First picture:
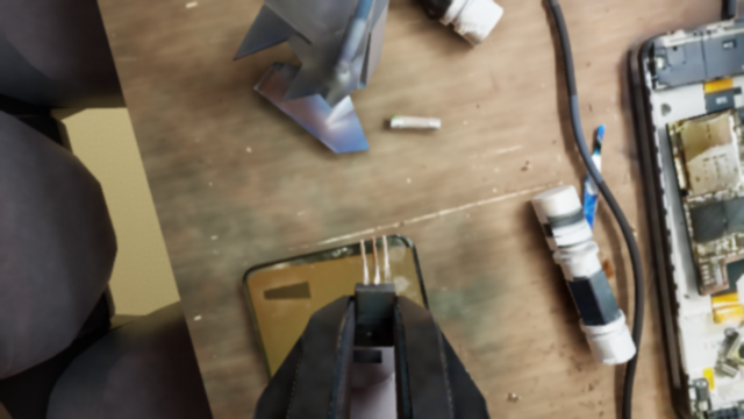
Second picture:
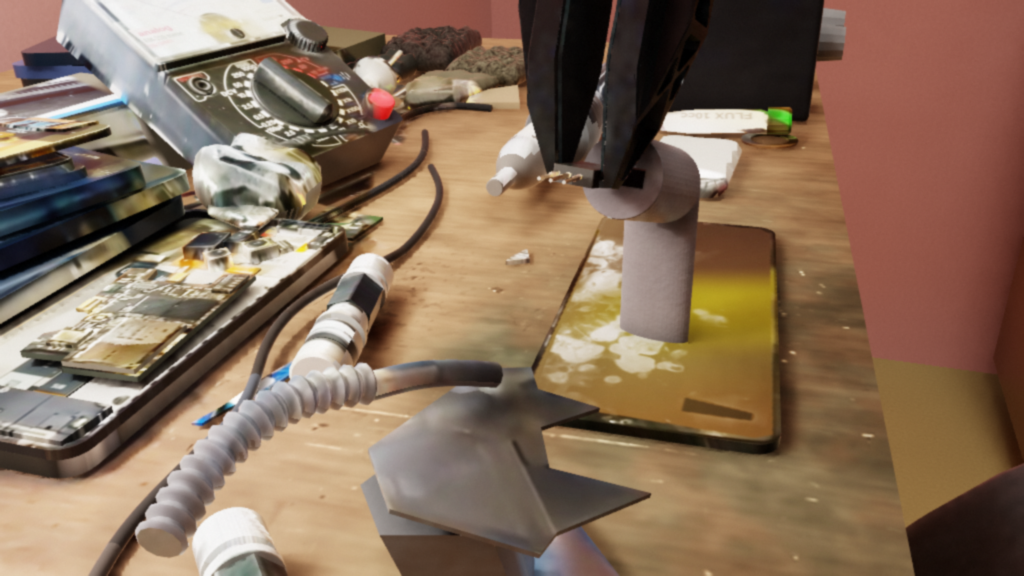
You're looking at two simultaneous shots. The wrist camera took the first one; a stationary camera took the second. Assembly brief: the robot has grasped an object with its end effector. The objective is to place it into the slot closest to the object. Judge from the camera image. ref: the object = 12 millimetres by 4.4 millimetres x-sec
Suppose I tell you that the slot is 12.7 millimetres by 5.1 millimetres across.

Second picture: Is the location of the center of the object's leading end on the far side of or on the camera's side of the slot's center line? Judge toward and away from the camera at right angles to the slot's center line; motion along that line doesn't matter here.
far side

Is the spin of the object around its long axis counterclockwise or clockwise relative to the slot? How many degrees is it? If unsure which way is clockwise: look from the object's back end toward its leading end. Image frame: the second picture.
clockwise, 2°

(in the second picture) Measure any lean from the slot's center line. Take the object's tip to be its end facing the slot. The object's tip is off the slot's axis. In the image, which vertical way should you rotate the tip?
Down

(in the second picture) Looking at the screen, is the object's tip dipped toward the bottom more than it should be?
No

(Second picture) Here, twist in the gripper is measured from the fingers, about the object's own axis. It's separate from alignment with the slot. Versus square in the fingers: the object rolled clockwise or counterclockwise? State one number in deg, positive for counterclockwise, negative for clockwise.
-1
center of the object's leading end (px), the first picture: (372, 341)
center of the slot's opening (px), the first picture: (359, 356)
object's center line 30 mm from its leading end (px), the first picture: (373, 242)
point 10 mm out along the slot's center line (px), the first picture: (359, 328)
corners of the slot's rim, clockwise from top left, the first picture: (337, 349), (381, 350), (382, 363), (336, 362)
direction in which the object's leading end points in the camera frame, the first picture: [-0.01, 0.94, 0.34]
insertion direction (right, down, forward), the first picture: [-0.01, 0.90, 0.44]
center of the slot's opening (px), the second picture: (621, 175)
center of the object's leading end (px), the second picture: (601, 173)
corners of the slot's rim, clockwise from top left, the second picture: (600, 162), (645, 169), (642, 188), (597, 181)
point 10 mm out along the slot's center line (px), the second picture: (607, 173)
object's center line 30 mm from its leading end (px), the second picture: (553, 178)
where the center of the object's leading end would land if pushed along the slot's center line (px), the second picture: (608, 174)
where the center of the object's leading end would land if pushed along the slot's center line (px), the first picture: (372, 355)

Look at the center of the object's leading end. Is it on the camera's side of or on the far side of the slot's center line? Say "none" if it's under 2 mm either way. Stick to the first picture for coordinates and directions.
none

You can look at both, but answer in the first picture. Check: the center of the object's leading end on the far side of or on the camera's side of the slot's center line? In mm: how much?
far side, 0.2 mm

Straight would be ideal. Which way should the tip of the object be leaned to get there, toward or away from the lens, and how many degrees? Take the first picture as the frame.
Away from the lens, 6°

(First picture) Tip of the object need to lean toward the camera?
No
